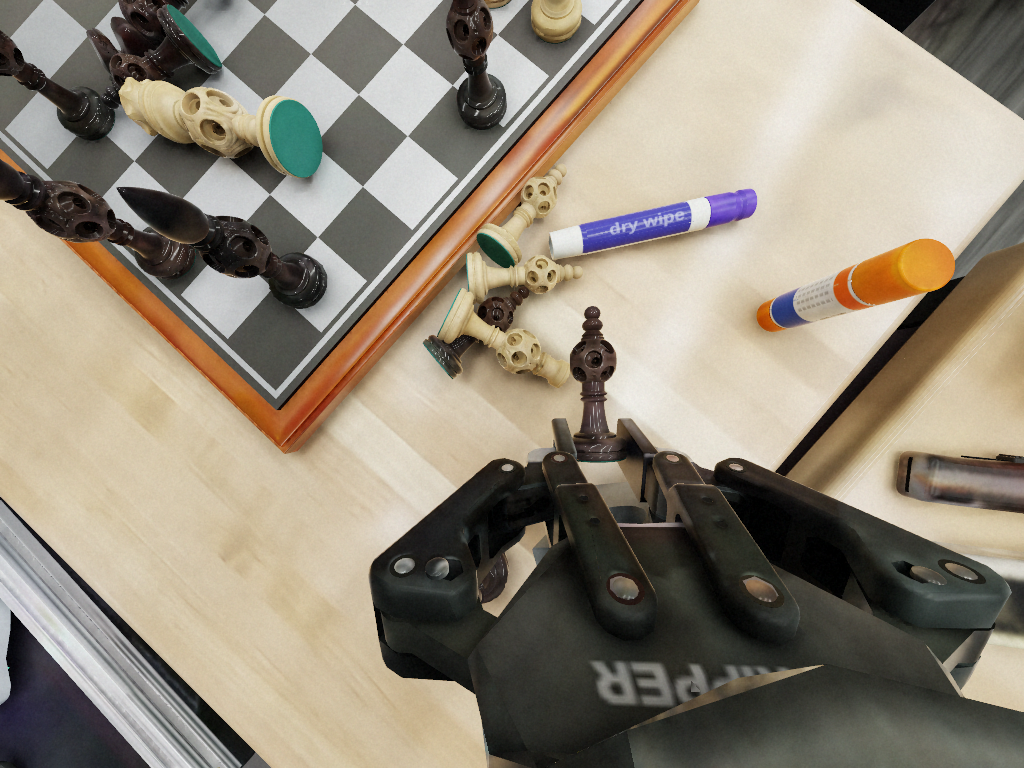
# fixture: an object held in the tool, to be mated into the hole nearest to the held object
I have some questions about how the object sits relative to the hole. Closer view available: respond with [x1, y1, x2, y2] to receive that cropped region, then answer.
[480, 200, 850, 570]
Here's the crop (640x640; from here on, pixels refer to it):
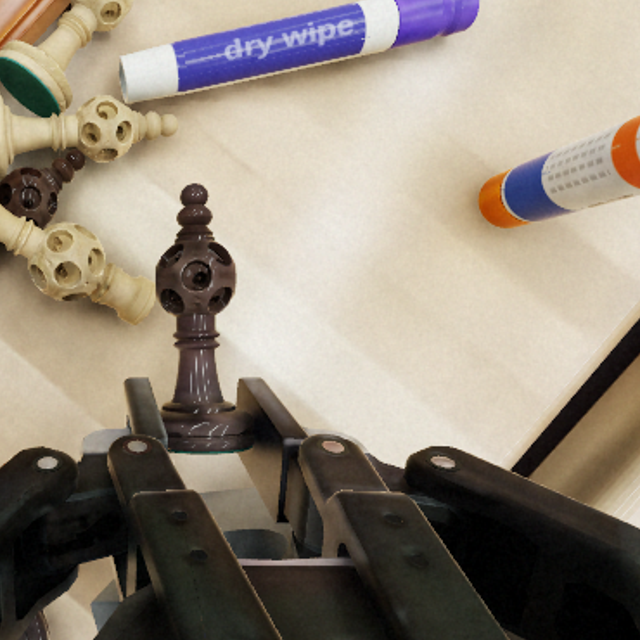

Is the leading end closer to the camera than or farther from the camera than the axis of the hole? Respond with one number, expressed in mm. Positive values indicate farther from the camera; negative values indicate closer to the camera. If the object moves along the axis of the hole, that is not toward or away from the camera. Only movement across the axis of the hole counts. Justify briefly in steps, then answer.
Leading end at (198, 445), hole at (227, 552)
Gap along the axis ≈ 26.6 mm
Pushed straight in, it lands at (228, 544)
Its miss has a component of 8.3 px farther from the camera
Scale that way ≈ 1.53 px/mm
Offset = 8.3 / 1.53 = 5.4 mm
So: 5.4

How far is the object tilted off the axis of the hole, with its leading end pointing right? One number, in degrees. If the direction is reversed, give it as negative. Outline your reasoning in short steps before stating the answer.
Leading end at (198, 445)
50 mm back along its center line: (192, 255)
If it were straight, that would be at (145, 263)
The difference has a component of 47.3 px right
At about 3.83 px/mm, that's 47.3 / 3.83 = 12.3 mm
Its back end leans asin(12.3 / 50) = 14° that way, so its leading end points left
So: -14
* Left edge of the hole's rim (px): (169, 565)
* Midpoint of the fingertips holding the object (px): (191, 407)
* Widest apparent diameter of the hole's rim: 120 px
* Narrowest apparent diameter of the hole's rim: 47 px
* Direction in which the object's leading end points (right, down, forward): [0.02, 1.00, -0.04]
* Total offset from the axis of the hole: 5.4 mm
